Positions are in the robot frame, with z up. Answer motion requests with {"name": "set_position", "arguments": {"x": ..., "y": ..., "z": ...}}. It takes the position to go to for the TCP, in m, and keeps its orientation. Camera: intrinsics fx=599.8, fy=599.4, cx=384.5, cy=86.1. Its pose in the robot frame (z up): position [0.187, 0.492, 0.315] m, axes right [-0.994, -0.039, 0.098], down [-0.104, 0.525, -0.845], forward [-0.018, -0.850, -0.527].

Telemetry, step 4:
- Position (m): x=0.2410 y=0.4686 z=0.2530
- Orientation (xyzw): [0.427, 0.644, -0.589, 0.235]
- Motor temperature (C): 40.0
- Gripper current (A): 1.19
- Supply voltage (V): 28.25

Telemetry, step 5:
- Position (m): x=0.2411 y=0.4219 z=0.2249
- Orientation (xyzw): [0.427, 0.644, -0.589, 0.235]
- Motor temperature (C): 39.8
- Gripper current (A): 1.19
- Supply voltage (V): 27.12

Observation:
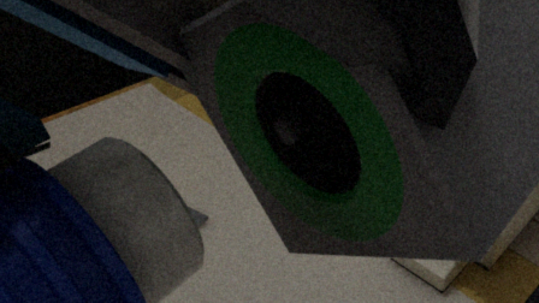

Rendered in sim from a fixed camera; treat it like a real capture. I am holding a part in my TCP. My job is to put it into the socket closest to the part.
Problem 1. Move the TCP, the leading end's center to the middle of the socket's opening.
{"name": "set_position", "arguments": {"x": 0.2156, "y": 0.3978, "z": 0.2264}}

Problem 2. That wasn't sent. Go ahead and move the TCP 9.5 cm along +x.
{"name": "set_position", "arguments": {"x": 0.3361, "y": 0.4219, "z": 0.2249}}

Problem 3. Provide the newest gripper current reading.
1.19 A
